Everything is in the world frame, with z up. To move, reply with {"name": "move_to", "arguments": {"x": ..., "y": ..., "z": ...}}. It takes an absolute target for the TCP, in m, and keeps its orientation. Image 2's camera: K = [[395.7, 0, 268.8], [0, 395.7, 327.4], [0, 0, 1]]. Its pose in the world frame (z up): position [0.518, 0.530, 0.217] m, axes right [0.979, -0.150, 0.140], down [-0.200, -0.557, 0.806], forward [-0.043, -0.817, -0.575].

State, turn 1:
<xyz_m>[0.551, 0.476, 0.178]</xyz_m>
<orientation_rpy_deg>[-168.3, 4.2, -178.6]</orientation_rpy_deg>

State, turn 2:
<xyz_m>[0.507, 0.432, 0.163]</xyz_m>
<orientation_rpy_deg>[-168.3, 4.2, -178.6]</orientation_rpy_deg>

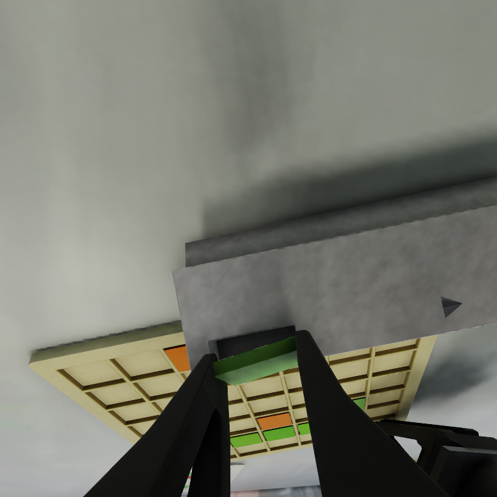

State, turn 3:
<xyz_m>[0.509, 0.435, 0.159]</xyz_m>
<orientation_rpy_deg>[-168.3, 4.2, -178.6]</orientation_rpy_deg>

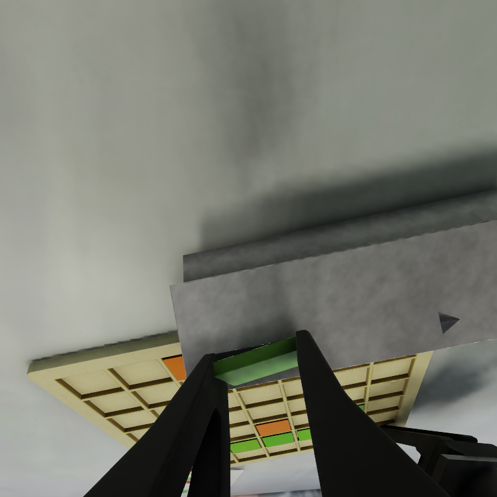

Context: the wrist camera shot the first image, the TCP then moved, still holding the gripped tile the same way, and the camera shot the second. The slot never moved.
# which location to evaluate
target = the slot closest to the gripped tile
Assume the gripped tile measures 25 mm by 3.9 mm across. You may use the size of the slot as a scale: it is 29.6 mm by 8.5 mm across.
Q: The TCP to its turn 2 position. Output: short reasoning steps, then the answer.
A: Now at [0.509, 0.435, 0.159]
Move by [-0.002, -0.003, 0.004]
x: 0.509 - 0.002 = 0.507
y: 0.435 - 0.003 = 0.432
z: 0.159 + 0.004 = 0.163
Answer: {"name": "move_to", "arguments": {"x": 0.507, "y": 0.432, "z": 0.163}}
